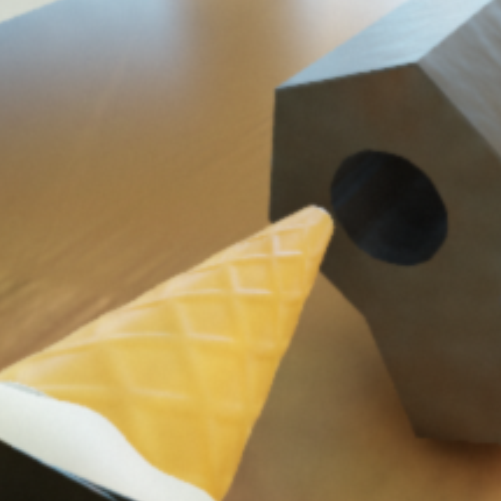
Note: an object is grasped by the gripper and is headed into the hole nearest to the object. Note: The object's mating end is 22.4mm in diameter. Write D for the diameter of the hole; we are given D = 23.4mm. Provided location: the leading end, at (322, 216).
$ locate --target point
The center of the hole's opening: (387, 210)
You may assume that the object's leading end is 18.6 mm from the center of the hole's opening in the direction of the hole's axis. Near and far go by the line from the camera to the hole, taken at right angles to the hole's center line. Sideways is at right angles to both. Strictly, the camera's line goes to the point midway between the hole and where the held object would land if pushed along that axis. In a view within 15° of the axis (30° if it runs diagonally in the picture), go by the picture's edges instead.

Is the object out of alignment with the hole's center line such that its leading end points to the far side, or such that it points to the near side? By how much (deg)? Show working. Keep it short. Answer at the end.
If it were straight, the object would be seen about 44° from end-on
It's seen about 46° from end-on
Its rear end leans 46 - 44 = 2° to the far side, so its leading end points to the near side
=> Near side, 2 degrees
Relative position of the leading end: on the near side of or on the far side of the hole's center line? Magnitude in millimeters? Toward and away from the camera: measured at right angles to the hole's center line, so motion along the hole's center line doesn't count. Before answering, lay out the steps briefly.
Leading end at (322, 216), hole at (387, 210)
Gap along the axis ≈ 18.6 mm
Pushed straight in, it lands at (376, 164)
Its miss has a component of 24.7 px to the near side
Scale that way ≈ 4.39 px/mm
Offset = 24.7 / 4.39 = 5.6 mm
=> Near side, 5.6 mm
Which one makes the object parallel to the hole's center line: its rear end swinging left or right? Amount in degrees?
Left, 3 degrees
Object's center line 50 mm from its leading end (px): (105, 458)
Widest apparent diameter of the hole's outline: 131 px
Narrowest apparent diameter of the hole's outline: 99 px
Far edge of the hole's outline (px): (354, 243)
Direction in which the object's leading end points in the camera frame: [0.37, -0.62, 0.69]
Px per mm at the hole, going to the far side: 4.3
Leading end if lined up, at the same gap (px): (336, 265)
